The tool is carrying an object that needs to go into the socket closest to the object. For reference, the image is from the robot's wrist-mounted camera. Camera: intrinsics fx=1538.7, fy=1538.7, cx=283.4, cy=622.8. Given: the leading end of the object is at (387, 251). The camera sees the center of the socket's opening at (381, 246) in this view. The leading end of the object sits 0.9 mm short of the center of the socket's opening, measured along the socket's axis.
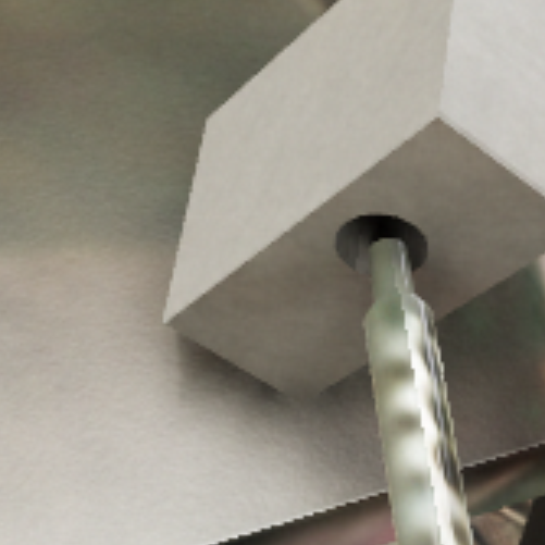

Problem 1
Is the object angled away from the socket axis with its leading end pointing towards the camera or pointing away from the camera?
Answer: Away

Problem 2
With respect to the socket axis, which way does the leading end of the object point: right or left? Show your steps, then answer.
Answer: Leading end at (387, 251)
30 mm back along its center line: (412, 412)
If it were straight, that would be at (363, 416)
The difference has a component of 48.1 px right
At about 7.11 px/mm, that's 48.1 / 7.11 = 6.8 mm
Its tail end leans asin(6.8 / 30) = 13° that way, so its leading end points left
=> Left
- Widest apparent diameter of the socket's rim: 95 px
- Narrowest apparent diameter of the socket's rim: 63 px
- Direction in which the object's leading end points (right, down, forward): [-0.09, -0.87, 0.48]
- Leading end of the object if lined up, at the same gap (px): (380, 251)
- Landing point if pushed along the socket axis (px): (387, 247)
